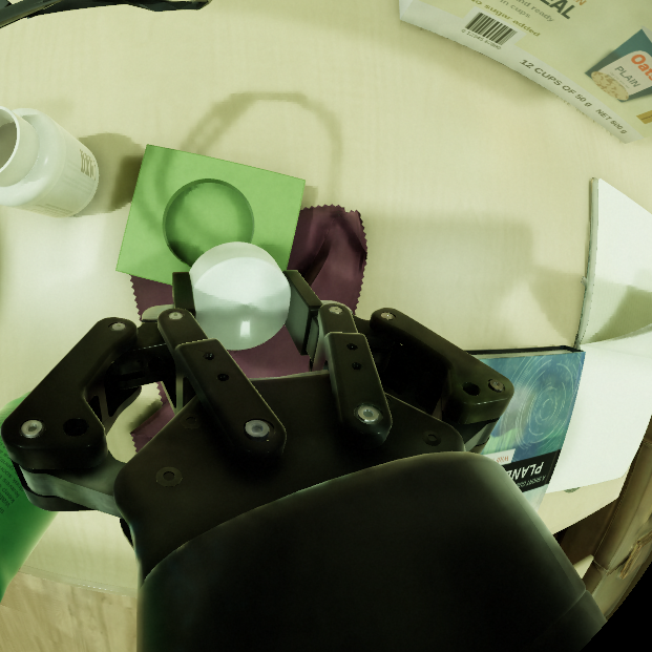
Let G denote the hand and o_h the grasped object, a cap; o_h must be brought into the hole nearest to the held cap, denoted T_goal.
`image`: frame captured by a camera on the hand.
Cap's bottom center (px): (234, 287)
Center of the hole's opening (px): (208, 224)
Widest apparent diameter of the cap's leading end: 97 px
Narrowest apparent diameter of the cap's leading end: 86 px
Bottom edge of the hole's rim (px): (208, 270)
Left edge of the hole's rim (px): (162, 224)
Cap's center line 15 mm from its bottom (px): (239, 303)

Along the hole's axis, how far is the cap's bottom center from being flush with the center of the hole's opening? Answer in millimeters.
Can't tell exactly from nearly end-on: about 16 to 37 mm. A side view would help.
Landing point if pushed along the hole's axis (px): (232, 284)
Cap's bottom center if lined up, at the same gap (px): (206, 219)

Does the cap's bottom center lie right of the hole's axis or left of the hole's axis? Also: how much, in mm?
Right, 12.4 mm

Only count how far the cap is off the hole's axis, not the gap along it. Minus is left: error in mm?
12.4 mm

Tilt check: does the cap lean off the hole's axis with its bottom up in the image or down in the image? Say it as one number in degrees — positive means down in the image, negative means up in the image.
-22

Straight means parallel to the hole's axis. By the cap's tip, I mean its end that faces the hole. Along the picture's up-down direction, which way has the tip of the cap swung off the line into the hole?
Upward

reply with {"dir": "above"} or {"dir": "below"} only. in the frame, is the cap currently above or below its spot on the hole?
{"dir": "below"}
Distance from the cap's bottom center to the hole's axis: 33.6 mm
